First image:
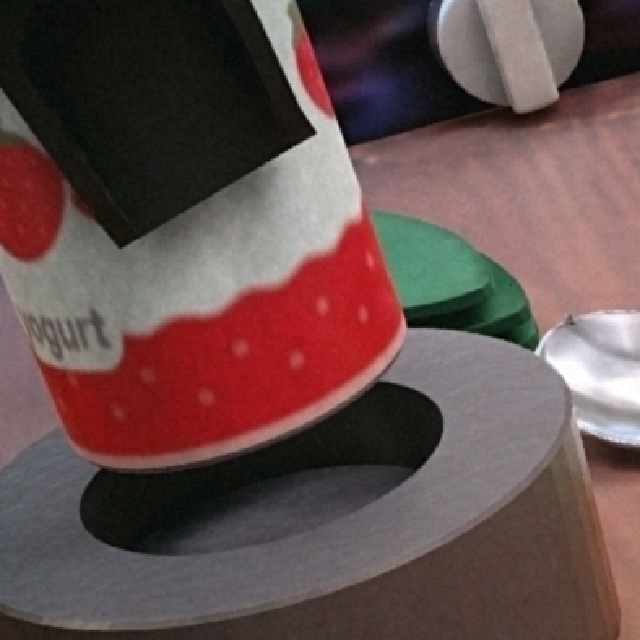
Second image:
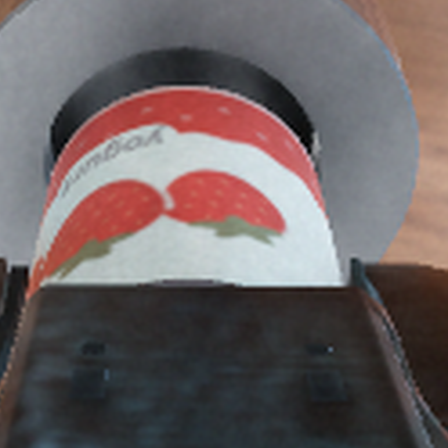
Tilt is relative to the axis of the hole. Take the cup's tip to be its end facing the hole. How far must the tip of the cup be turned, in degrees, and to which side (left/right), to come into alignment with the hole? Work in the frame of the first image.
5 degrees, left
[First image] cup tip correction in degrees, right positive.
-5
